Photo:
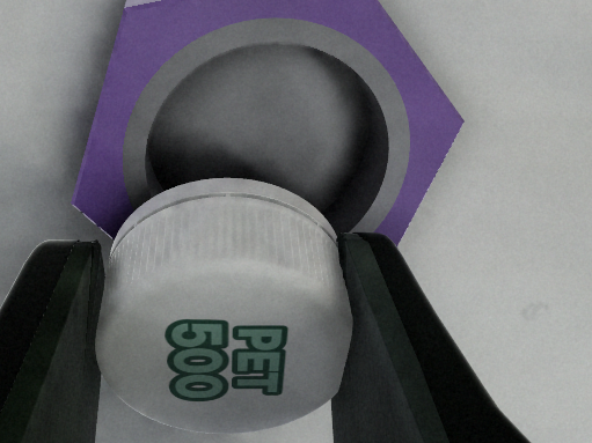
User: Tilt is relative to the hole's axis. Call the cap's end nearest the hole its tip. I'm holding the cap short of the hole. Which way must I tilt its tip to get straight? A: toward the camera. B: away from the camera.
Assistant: B
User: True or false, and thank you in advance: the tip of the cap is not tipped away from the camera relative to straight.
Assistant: True
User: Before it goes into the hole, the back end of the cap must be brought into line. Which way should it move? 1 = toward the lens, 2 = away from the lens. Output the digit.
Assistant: 1
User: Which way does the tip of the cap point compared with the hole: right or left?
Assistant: Right
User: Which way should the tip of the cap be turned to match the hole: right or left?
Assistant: Left
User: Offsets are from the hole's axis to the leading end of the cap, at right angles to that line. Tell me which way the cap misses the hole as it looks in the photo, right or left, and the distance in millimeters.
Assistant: Left, 8.5 millimeters
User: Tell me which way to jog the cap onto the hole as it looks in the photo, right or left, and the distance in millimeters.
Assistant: Right, 8.5 millimeters
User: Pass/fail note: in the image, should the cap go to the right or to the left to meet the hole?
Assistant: To the right
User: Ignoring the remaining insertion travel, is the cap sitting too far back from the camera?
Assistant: Yes.
